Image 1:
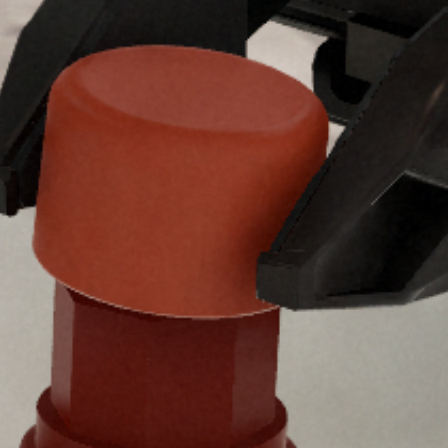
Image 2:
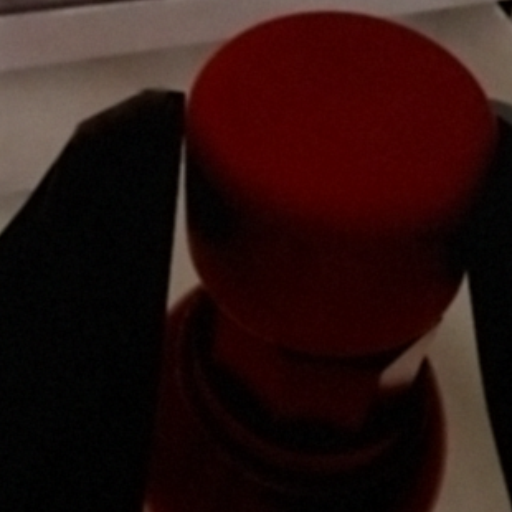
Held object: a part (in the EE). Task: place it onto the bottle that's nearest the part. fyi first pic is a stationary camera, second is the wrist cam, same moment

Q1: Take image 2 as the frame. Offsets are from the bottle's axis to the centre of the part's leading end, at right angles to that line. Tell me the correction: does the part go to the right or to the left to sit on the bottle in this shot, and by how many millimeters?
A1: To the right, 2.0 millimeters
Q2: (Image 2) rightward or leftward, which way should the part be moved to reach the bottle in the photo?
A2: rightward
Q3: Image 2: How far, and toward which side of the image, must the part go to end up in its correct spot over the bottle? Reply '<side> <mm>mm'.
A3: right 2.0mm
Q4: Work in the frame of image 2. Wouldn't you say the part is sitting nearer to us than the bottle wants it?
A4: No
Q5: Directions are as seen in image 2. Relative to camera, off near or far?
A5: Far
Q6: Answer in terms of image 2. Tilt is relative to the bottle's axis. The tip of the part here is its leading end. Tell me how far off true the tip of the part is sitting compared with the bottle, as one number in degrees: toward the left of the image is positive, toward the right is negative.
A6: -5°
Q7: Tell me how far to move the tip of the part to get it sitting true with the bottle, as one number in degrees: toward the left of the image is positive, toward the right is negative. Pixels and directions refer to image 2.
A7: 5°
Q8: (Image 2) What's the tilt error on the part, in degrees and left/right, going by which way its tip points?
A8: 5° right
